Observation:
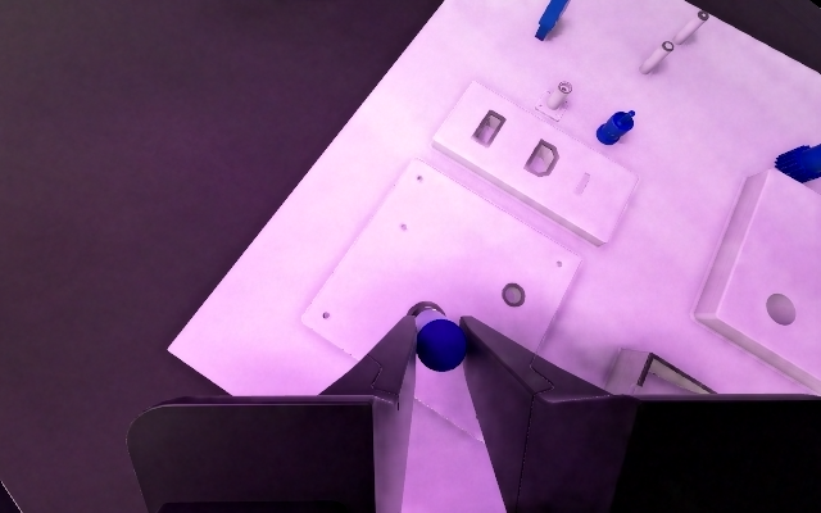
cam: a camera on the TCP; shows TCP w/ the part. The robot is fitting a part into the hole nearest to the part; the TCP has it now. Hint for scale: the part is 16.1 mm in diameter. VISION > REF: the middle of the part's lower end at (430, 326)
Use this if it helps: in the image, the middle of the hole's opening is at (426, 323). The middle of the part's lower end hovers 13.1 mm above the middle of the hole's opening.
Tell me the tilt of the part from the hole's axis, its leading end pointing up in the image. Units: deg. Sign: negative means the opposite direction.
6
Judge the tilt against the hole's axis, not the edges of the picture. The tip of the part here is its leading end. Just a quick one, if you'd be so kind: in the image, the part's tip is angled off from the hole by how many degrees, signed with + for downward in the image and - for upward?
-6°
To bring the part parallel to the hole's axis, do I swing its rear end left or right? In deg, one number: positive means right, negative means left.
3
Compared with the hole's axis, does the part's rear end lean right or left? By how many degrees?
left, 3°
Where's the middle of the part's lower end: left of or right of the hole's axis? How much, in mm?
right, 0.6 mm
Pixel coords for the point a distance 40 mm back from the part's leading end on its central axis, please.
(438, 340)
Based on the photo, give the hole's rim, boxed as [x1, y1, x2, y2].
[409, 306, 442, 340]
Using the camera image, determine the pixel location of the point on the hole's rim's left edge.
(409, 323)
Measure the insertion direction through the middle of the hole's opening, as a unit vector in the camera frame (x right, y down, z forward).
[-0.06, 0.21, 0.98]
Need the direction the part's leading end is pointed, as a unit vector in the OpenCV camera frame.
[-0.01, 0.11, 0.99]
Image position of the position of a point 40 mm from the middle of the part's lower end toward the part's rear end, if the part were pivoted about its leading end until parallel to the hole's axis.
(445, 328)
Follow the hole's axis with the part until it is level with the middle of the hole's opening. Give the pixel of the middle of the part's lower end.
(427, 326)
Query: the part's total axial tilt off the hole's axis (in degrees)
7°
